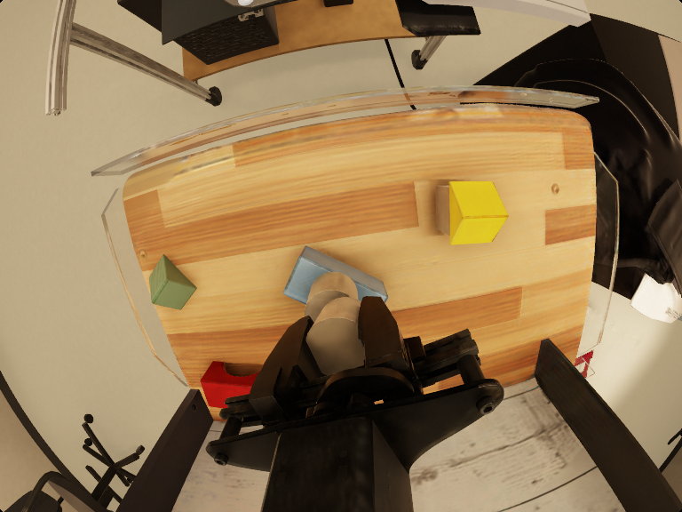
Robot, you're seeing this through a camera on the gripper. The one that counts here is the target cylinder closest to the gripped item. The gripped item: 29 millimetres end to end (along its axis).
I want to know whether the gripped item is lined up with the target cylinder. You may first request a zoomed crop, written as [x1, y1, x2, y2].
[270, 270, 410, 410]
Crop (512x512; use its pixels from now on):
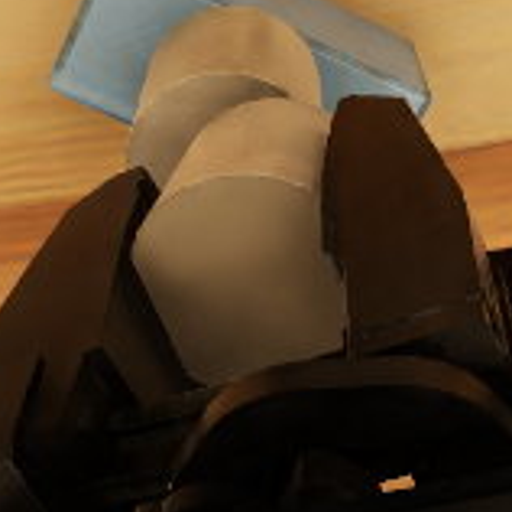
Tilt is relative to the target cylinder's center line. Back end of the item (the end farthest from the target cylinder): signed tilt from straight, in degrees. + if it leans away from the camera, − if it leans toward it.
-7°
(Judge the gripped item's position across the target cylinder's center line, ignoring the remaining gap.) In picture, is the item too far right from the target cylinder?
Yes
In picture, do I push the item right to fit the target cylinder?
No
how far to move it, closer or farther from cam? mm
closer, 1 mm
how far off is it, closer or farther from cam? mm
farther, 1 mm
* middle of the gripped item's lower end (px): [281, 196]
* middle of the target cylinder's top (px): [225, 166]
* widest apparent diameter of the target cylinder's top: 203 px
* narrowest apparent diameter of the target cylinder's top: 180 px
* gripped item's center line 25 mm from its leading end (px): [255, 275]
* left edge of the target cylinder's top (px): [124, 161]
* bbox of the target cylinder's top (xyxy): [125, 72, 326, 252]
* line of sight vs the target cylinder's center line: 27°
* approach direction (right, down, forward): [0.02, -0.26, 0.96]
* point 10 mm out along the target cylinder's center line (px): [222, 200]
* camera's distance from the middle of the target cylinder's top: 15.2 cm
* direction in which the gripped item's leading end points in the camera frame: [0.14, -0.14, 0.98]
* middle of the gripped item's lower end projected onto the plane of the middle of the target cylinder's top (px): [280, 177]
